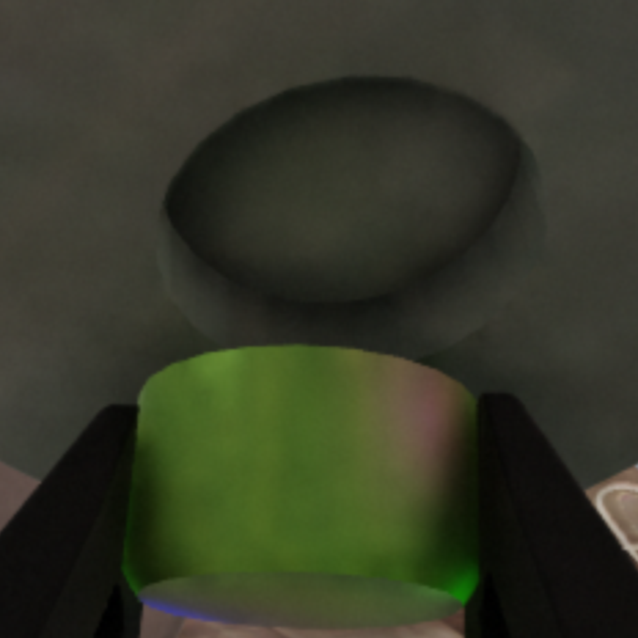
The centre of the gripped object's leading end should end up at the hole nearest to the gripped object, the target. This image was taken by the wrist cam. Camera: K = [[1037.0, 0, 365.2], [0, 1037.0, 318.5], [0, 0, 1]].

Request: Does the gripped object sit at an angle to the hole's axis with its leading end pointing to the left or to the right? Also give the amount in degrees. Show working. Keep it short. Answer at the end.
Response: Leading end at [309, 412]
10 mm back along its center line: [304, 521]
If it were straight, that would be at [320, 505]
The difference has a component of 19.5 px to the left
At about 11.77 px/mm, that's 19.5 / 11.77 = 1.7 mm
Its tail end leans asin(1.7 / 10) = 10° that way, so its leading end points to the right
Final answer: Right, 10°

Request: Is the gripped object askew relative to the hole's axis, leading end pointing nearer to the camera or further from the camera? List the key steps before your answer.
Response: If it were straight, the gripped object would be seen about 51° from end-on
It's seen about 70° from end-on
Its tail end leans 70 - 51 = 19° further from the camera, so its leading end points nearer to the camera
Final answer: Nearer

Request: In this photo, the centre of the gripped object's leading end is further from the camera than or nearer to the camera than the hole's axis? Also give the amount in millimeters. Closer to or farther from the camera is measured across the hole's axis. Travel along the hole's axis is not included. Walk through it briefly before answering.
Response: Leading end at [309, 412], hole at [355, 245]
Gap along the axis ≈ 8.4 mm
Pushed straight in, it lands at [302, 344]
Its miss has a component of 90.7 px further from the camera
Scale that way ≈ 7.68 px/mm
Offset = 90.7 / 7.68 = 11.8 mm
Final answer: Further, 11.8 mm

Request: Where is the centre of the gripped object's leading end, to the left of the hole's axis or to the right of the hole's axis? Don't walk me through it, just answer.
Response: Left
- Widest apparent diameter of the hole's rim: 397 px
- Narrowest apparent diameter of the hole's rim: 294 px
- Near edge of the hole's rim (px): [336, 77]
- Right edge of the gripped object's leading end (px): [478, 413]
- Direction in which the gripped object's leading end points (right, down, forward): [0.02, -0.91, 0.42]
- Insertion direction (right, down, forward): [-0.13, -0.72, 0.69]
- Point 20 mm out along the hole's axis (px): [387, 423]
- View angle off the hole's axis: 43°
